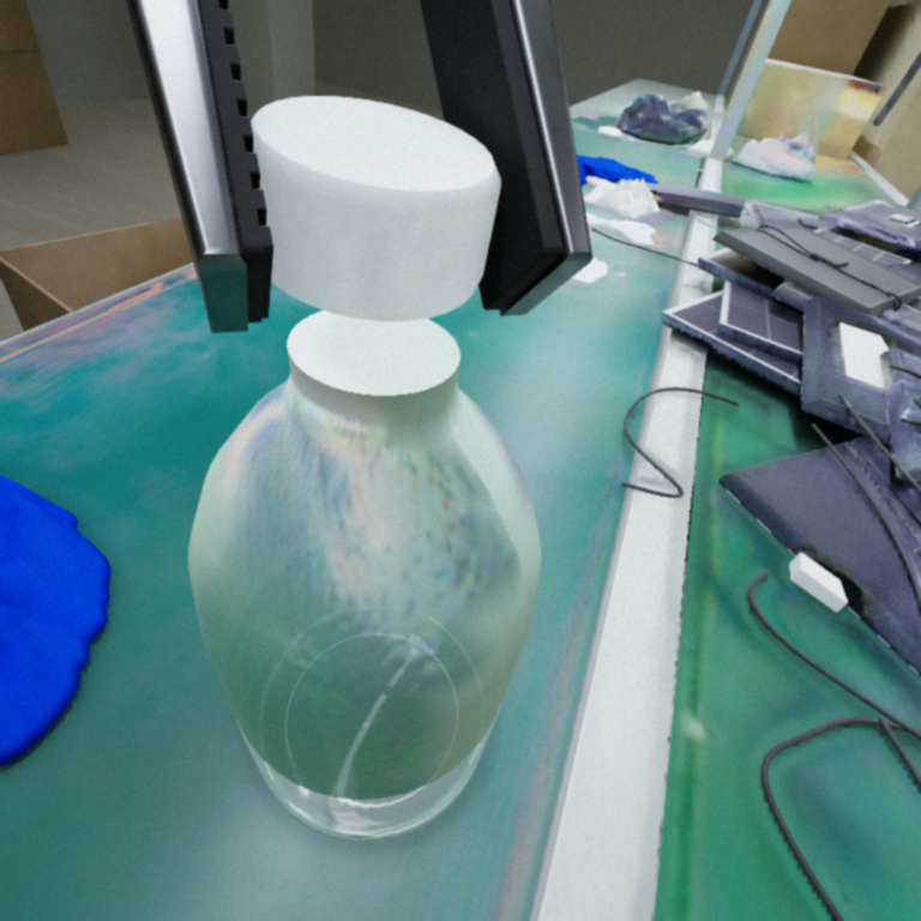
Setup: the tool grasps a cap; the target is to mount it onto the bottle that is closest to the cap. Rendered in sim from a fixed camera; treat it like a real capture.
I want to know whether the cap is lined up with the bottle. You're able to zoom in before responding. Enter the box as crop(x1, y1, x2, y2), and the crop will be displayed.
crop(190, 40, 570, 420)
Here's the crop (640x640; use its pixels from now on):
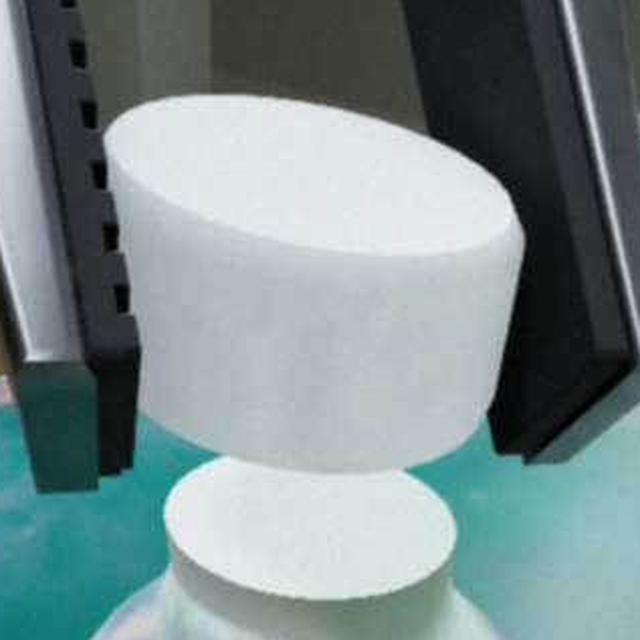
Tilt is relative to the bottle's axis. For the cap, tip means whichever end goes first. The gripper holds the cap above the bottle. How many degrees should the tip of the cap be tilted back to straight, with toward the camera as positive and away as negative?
+6°
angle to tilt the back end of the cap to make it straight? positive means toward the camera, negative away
-6°
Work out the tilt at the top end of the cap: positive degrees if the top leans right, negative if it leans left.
+2°
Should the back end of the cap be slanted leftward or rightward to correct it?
It should be slanted leftward.
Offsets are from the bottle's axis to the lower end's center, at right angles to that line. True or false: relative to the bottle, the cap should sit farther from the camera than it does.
False
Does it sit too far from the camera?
Yes.
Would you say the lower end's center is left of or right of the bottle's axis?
left
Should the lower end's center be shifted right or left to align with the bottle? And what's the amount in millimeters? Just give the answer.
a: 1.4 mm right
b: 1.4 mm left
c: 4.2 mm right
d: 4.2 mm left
a
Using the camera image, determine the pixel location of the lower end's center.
[305, 365]
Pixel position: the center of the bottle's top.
[314, 514]
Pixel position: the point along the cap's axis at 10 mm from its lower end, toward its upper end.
[313, 256]
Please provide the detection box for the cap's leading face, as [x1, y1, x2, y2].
[103, 278, 489, 477]
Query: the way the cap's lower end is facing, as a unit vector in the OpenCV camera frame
[-0.19, 0.65, 0.73]
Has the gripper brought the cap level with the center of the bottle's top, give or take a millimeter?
no
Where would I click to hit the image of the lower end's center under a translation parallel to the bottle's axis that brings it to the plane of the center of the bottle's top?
[301, 505]
